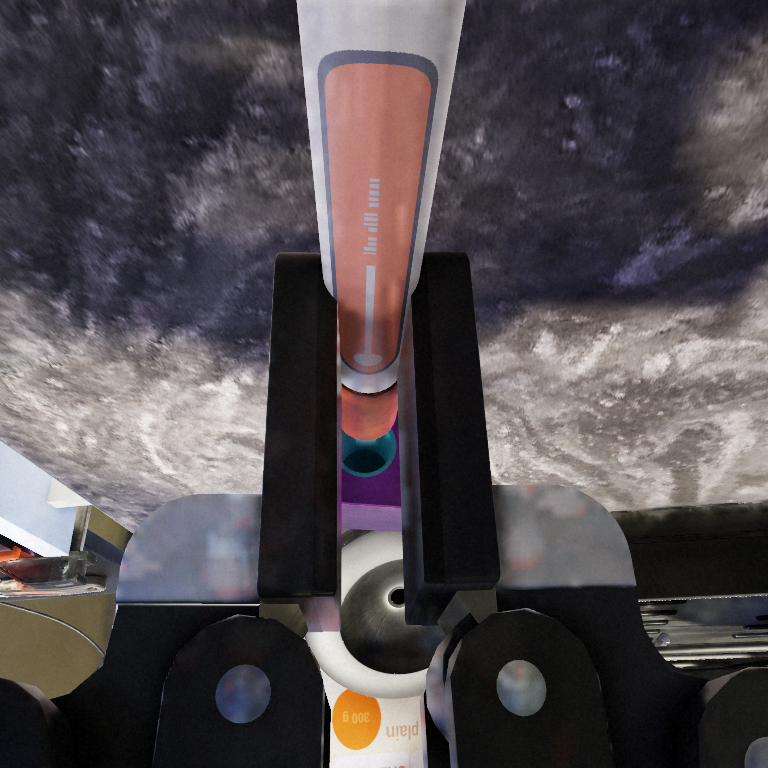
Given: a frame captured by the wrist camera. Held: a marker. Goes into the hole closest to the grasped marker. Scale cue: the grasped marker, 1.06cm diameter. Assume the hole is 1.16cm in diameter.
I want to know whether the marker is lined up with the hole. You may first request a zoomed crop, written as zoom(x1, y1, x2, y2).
zoom(230, 320, 500, 590)
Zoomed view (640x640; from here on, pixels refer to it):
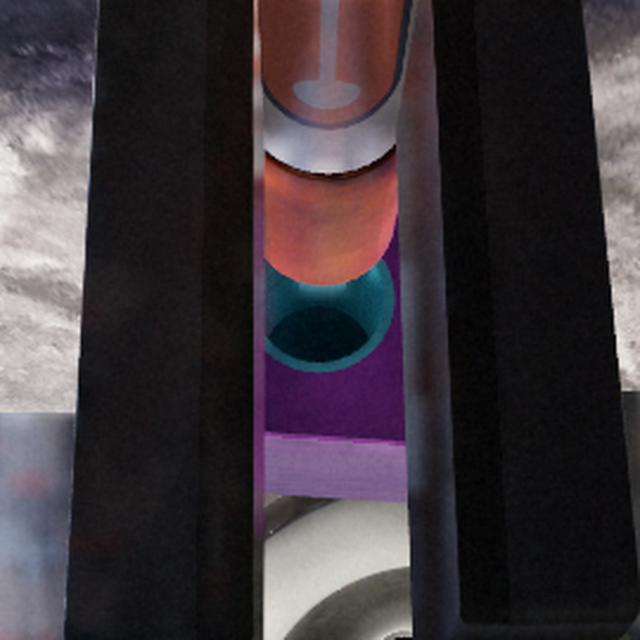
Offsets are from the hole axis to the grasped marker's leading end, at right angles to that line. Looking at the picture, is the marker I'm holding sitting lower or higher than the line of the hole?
lower
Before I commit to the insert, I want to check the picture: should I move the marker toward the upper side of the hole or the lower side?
Move it toward the upper side in the picture.
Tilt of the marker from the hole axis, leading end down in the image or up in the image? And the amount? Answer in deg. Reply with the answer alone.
Down, 1°
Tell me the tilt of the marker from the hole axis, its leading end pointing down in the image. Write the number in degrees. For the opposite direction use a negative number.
1
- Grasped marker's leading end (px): (322, 217)
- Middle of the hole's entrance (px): (319, 297)
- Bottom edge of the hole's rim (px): (318, 362)
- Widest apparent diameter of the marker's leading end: 145 px
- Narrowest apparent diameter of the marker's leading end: 137 px
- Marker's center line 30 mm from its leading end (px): (328, 48)
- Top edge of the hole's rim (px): (319, 234)
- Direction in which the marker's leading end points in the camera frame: [-0.03, 0.34, 0.94]
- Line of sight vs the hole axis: 14°
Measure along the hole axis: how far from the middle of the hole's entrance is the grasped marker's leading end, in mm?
Hard to tell from nearly end-on: roughly 28 to 44 mm. A side view would help.
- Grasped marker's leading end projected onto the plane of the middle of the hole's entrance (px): (321, 320)
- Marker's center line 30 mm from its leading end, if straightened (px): (325, 54)
